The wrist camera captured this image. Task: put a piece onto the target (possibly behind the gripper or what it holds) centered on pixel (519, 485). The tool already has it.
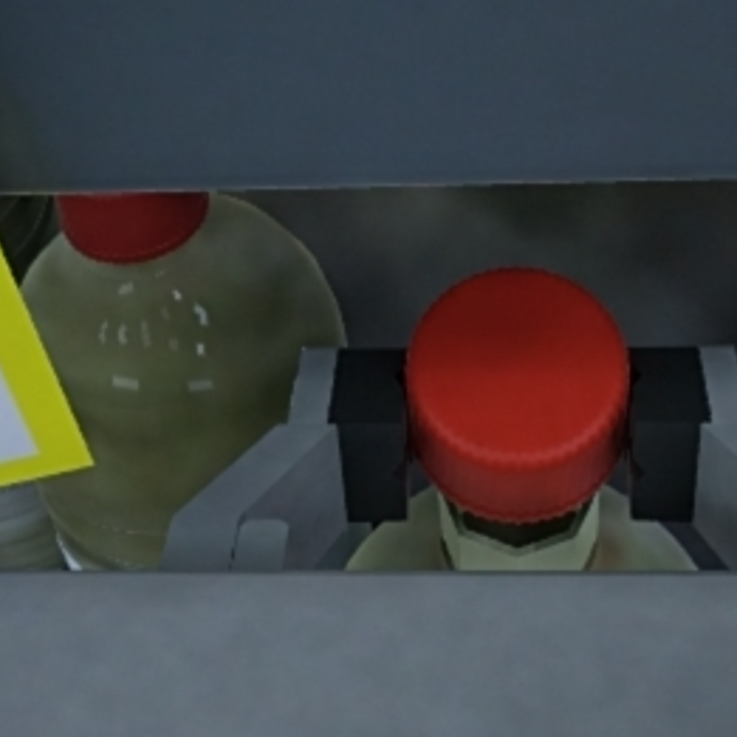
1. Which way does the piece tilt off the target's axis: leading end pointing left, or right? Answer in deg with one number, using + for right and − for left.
-0.2
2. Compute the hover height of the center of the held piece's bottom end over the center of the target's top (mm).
28
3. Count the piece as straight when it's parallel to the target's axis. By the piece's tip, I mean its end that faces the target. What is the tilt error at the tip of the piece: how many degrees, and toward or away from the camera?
13.1° away from the camera
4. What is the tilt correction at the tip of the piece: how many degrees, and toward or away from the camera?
13.1° toward the camera
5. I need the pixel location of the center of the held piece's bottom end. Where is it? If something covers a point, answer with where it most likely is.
(517, 417)
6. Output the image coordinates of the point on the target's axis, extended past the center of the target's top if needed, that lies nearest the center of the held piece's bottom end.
(517, 378)
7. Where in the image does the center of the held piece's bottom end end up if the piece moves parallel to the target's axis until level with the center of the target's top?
(519, 522)
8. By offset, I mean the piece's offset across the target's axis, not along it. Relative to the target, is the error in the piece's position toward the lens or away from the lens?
Toward the lens
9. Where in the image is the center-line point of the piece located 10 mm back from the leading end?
(517, 388)
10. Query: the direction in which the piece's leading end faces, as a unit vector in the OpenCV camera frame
[0.05, 0.54, 0.84]
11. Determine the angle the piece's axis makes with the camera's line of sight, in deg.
22.6
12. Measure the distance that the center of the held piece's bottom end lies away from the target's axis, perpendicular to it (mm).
7
